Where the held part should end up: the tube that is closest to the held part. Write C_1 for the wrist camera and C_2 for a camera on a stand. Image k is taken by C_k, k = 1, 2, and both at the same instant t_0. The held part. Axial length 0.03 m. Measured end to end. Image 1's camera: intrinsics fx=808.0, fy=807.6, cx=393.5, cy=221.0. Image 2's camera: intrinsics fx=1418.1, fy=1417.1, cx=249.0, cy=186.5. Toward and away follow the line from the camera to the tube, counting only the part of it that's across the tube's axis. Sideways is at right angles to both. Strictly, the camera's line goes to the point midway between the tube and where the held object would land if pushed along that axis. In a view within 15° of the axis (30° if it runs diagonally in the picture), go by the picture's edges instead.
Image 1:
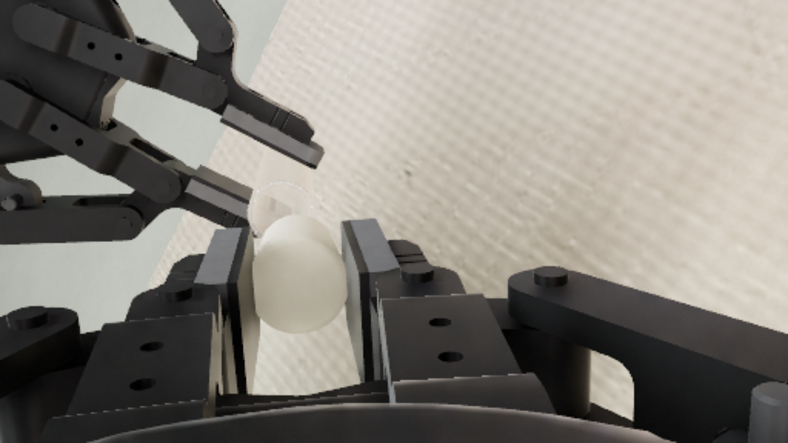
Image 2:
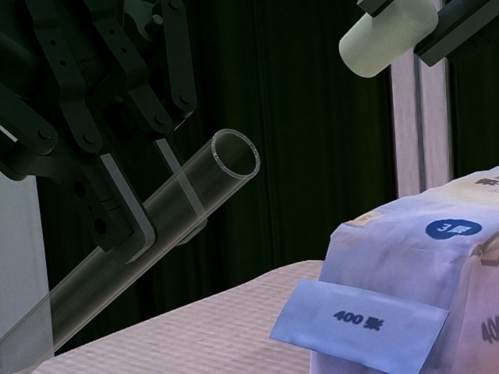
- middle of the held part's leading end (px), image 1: (297, 249)
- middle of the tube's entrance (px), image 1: (281, 214)
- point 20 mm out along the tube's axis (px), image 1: (280, 230)
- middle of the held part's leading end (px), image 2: (357, 58)
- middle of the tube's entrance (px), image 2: (236, 153)
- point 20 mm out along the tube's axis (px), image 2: (268, 123)
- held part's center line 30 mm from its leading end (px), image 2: (416, 4)
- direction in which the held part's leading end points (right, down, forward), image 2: [-0.57, 0.50, 0.66]
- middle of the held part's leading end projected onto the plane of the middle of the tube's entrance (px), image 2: (253, 153)
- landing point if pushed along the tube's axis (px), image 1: (297, 195)
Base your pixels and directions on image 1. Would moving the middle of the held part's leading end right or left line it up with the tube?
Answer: left
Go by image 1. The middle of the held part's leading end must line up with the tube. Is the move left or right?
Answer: left
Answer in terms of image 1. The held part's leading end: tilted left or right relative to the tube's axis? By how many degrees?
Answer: left, 1°
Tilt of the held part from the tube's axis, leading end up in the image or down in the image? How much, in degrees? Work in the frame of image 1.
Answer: down, 1°
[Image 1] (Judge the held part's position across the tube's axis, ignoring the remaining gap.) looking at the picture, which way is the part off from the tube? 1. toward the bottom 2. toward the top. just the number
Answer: 2
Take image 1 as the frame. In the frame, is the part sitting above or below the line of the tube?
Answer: Above
